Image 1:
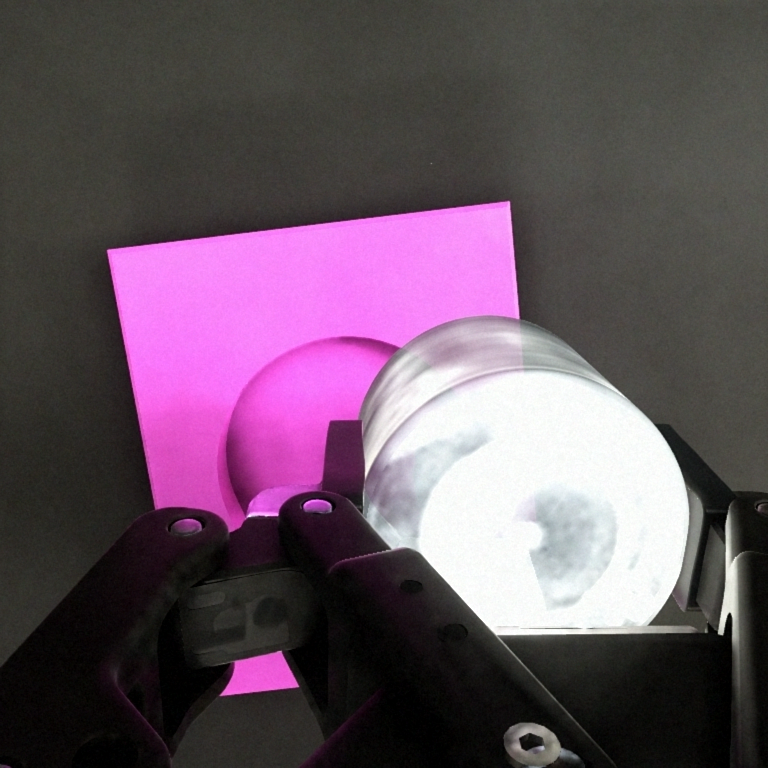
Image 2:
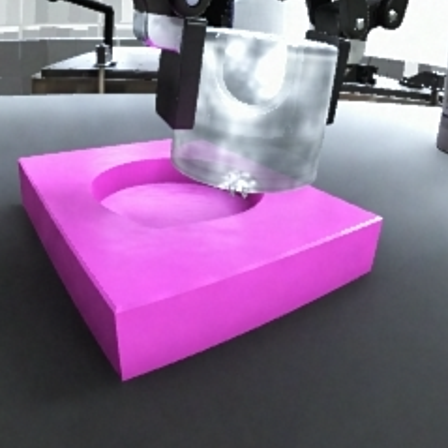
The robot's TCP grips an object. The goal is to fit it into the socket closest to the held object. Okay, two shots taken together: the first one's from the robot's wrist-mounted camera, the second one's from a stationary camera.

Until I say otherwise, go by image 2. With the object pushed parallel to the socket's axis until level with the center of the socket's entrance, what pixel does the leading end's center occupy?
(242, 170)

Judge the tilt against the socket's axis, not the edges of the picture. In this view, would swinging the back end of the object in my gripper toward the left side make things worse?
No

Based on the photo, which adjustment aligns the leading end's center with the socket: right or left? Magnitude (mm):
24 mm left

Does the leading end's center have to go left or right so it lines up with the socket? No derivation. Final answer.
Left

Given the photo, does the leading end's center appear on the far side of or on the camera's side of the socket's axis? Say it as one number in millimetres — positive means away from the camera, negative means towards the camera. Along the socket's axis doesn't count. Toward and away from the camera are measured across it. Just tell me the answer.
21

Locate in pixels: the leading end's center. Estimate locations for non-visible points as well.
(242, 163)

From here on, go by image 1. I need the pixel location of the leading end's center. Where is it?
(475, 448)

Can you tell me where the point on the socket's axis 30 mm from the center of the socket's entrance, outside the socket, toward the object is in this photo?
(334, 520)

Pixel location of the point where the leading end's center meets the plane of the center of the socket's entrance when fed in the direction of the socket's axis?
(473, 445)

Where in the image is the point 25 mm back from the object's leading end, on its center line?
(492, 490)

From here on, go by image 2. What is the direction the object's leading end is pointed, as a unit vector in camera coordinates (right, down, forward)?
[-0.12, 0.93, 0.35]

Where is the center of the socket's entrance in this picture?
(175, 186)

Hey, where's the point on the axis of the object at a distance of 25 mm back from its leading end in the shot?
(251, 101)

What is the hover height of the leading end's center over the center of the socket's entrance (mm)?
3

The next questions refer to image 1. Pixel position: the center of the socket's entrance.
(340, 473)

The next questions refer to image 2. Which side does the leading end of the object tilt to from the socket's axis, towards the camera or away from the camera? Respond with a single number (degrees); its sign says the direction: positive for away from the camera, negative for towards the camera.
2.6

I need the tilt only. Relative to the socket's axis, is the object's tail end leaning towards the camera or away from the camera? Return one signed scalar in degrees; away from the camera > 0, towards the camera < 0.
-2.6

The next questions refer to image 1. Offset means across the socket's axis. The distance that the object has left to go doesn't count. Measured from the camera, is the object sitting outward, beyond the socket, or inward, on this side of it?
Inward

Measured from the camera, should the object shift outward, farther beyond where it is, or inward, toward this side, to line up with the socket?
Outward
